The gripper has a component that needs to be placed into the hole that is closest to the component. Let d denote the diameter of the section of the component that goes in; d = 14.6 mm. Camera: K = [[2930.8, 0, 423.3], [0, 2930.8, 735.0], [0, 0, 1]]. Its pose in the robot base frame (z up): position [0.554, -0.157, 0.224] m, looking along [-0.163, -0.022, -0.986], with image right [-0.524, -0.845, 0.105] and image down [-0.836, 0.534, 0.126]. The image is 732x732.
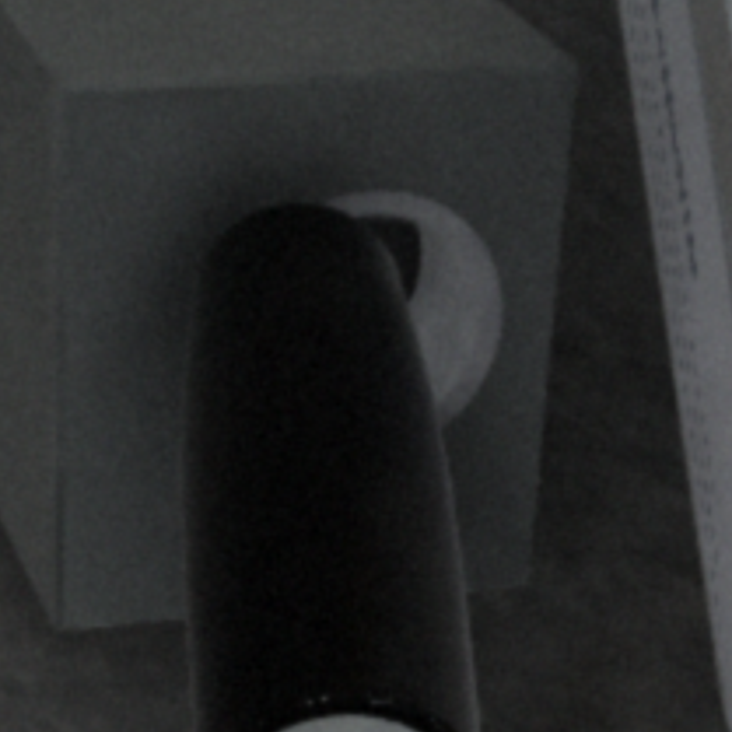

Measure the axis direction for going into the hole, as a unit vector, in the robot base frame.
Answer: [0.45, 0.00, -0.89]
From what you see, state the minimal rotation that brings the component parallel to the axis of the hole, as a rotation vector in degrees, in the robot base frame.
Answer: [15, 0, 7]
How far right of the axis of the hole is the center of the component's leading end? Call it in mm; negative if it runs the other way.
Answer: -5.7
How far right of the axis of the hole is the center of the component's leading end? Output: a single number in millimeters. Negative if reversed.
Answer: -5.7
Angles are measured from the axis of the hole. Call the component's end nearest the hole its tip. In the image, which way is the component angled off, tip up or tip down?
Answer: Tip up
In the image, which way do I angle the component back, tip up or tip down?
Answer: Tip down
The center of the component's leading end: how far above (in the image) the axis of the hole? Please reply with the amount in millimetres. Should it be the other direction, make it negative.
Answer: 5.2
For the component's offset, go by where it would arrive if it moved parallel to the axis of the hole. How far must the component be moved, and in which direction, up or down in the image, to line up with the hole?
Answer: 5.2 mm down
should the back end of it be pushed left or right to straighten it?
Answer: right
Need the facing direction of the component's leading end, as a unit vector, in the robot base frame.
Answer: [0.43, -0.28, -0.86]
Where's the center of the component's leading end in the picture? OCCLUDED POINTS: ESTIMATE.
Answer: (296, 285)
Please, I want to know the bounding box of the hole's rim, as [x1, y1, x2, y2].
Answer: [250, 215, 479, 440]
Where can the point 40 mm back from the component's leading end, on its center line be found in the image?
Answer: (331, 665)
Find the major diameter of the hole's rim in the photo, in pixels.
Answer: 241 px
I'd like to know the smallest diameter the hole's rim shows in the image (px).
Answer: 210 px
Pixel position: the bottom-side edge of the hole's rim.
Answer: (367, 439)
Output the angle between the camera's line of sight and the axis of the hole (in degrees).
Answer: 29.1 degrees
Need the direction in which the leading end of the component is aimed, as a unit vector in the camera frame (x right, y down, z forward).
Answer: [-0.08, -0.62, 0.78]
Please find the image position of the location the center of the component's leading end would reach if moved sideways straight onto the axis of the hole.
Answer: (382, 349)
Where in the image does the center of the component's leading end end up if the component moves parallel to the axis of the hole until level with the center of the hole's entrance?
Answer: (281, 266)
